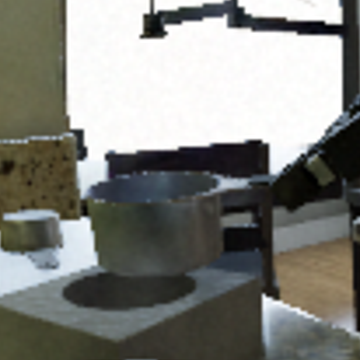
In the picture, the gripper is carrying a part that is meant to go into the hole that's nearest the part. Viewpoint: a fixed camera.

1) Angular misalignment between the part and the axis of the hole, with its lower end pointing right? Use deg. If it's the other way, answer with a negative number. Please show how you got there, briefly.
Lower end at (159, 257)
50 mm back along its center line: (152, 179)
If it were straight, that would be at (154, 179)
The difference has a component of 2.2 px left
At about 1.61 px/mm, that's 2.2 / 1.61 = 1.4 mm
Its top leans asin(1.4 / 50) = 2° that way, so its lower end points right
Answer: 2
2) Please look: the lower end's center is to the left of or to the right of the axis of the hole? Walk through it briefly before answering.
Lower end at (159, 257), hole at (129, 287)
Gap along the axis ≈ 13.6 mm
Pushed straight in, it lands at (161, 277)
Its miss has a component of 32.8 px right
Scale that way ≈ 1.59 px/mm
Offset = 32.8 / 1.59 = 20.6 mm
Answer: Right
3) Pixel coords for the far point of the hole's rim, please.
(129, 269)
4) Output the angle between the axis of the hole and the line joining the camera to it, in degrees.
73
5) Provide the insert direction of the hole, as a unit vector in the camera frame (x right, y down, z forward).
[0.03, 1.00, 0.08]
